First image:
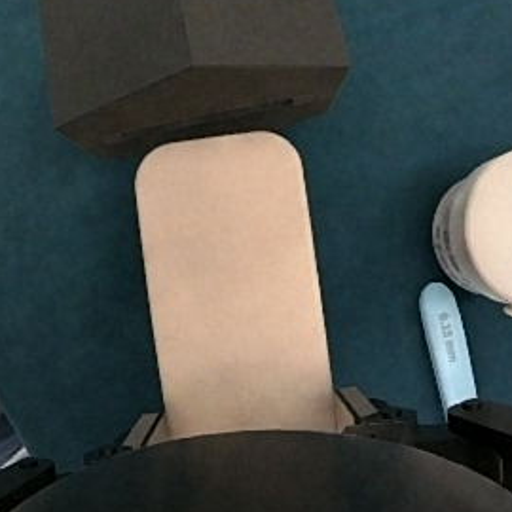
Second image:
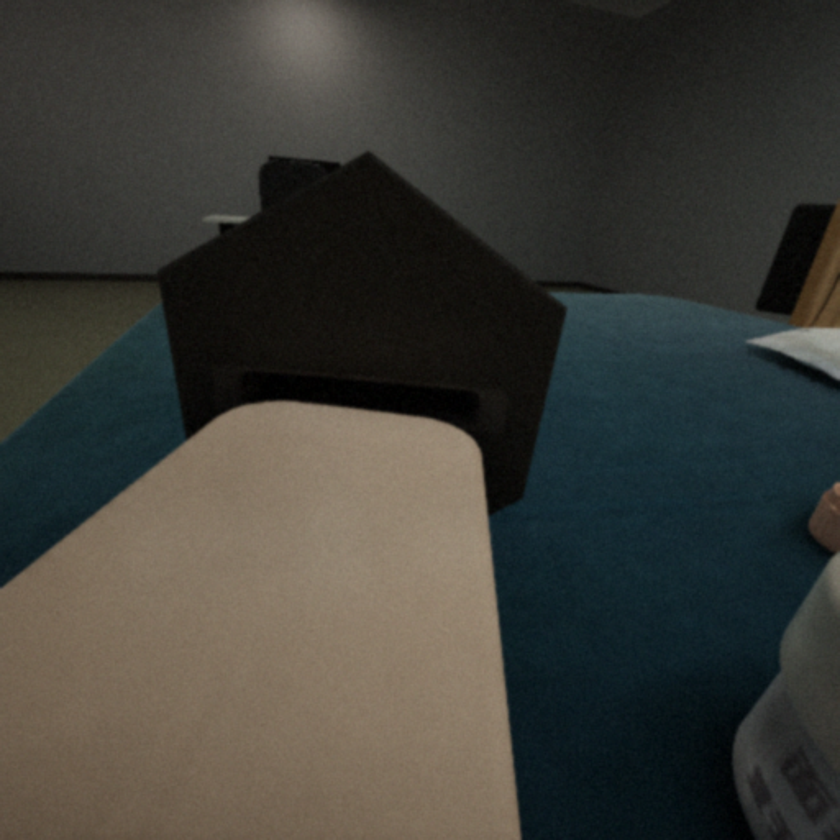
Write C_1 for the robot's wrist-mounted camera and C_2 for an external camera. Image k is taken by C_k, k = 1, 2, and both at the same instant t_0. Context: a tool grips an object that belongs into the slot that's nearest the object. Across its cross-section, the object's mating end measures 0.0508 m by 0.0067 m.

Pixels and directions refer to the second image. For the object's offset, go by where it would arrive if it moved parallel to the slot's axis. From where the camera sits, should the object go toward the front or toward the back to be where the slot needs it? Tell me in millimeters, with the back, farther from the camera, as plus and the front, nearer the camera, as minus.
-2 mm

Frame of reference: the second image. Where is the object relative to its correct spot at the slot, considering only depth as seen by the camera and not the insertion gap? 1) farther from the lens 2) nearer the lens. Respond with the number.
1

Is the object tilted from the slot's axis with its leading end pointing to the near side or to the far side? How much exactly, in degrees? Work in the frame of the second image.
Far side, 0.1°

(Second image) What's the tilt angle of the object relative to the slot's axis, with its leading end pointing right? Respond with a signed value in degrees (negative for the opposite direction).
4.3

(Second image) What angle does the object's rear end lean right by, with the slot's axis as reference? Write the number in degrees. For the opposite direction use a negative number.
-4.3
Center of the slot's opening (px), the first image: x=207, y=118
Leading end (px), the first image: x=213, y=137
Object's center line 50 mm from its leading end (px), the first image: x=235, y=302
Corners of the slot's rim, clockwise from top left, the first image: x=119, y=133, x=294, y=96, x=292, y=104, x=125, y=139
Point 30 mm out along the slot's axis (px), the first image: x=227, y=214
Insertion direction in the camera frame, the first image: [-0.21, -0.98, 0.03]
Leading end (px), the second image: x=359, y=420
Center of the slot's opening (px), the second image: x=361, y=399
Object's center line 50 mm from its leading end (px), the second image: x=260, y=614
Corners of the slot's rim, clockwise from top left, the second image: x=239, y=369, x=482, y=390, x=476, y=426, x=243, y=407
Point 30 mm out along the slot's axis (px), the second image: x=335, y=473
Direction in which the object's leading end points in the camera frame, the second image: [0.08, -0.41, 0.91]
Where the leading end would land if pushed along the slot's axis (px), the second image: x=362, y=408
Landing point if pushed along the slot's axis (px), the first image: x=209, y=119

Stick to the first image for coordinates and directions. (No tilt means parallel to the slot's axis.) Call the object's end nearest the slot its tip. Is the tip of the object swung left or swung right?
It's swung right.

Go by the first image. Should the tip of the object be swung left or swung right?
It should be swung left.
